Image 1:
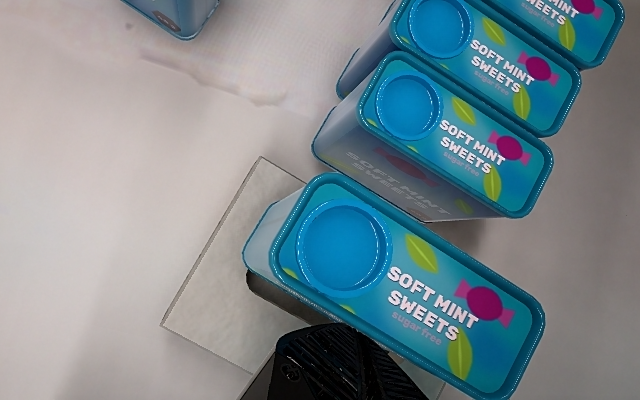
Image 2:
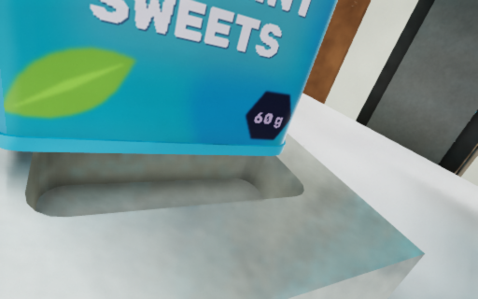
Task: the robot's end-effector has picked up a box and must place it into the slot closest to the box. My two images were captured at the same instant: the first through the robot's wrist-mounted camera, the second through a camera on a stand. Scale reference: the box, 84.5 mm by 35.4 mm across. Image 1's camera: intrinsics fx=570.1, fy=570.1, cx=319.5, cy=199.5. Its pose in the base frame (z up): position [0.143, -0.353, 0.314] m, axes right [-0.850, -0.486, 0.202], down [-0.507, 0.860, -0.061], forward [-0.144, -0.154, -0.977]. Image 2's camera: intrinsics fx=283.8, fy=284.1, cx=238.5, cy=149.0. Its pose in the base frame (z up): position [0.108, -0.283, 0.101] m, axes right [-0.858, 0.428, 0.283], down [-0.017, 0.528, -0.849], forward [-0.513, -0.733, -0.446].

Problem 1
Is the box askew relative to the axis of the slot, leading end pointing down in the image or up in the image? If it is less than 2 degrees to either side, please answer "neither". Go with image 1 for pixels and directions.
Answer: neither
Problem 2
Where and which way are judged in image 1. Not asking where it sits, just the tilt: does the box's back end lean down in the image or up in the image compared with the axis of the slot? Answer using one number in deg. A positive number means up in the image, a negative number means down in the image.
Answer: 1
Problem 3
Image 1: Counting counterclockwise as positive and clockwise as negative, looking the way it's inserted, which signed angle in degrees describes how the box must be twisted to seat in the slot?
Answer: 2°
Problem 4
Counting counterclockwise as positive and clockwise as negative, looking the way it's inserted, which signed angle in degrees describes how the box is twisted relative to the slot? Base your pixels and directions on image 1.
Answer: -2°
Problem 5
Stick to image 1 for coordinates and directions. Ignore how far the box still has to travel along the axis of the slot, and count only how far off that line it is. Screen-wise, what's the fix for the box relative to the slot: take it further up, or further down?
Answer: Take it further down on the screen.
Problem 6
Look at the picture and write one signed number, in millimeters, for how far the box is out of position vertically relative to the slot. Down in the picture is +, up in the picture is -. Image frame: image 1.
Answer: -9 mm
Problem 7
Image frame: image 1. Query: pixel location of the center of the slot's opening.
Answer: x=340, y=293
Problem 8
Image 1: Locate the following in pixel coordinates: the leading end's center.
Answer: x=334, y=275
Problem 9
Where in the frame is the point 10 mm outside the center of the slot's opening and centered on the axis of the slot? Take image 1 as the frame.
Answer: x=345, y=295
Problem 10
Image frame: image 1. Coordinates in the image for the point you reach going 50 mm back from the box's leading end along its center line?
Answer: x=365, y=281
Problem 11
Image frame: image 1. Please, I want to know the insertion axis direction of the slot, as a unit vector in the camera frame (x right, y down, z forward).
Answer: [-0.20, 0.06, 0.98]
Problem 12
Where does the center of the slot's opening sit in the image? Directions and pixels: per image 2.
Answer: x=186, y=166
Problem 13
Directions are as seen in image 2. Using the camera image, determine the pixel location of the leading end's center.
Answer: x=160, y=126
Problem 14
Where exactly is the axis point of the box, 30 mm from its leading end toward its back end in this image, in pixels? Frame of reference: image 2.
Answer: x=176, y=30
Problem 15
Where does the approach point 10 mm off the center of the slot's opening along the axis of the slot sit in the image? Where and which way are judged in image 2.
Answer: x=192, y=141
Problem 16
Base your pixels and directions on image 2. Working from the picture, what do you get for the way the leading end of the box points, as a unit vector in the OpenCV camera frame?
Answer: [-0.27, 0.86, 0.43]
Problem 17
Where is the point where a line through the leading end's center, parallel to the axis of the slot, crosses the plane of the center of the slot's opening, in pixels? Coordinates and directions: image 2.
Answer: x=154, y=158
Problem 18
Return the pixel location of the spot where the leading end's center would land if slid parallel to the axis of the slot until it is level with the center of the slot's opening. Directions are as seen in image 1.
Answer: x=328, y=273
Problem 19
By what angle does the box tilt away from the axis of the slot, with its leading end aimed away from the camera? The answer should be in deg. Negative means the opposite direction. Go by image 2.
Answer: -1
